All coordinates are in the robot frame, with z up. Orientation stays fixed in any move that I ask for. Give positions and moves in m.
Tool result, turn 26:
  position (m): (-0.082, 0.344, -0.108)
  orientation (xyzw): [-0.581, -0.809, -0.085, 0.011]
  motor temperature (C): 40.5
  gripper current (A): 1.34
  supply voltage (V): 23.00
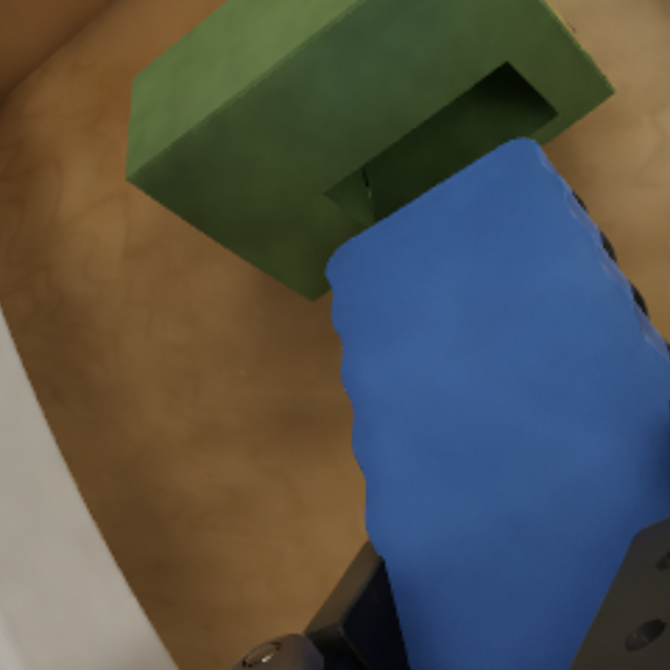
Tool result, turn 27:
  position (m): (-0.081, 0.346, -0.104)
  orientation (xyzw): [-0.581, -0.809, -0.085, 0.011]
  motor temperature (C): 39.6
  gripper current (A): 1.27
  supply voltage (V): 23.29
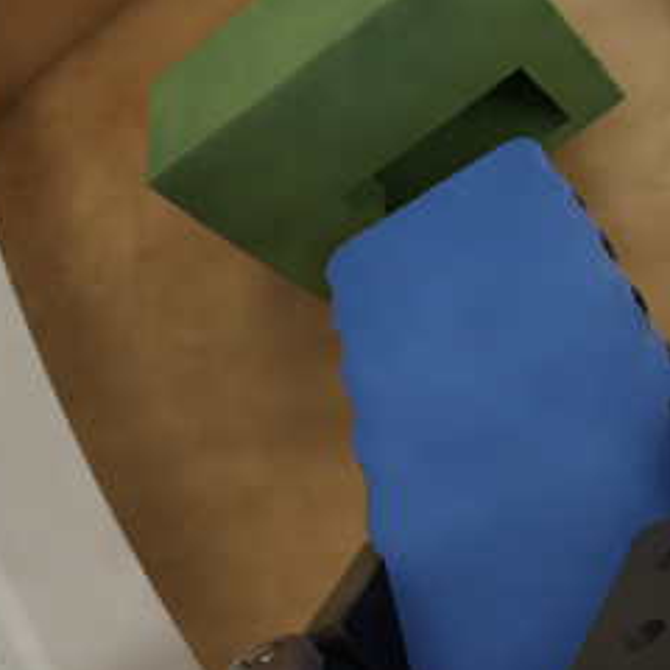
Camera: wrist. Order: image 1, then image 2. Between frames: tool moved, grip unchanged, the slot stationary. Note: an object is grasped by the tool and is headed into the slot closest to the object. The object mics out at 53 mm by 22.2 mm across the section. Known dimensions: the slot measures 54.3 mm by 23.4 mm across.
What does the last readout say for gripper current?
1.27 A
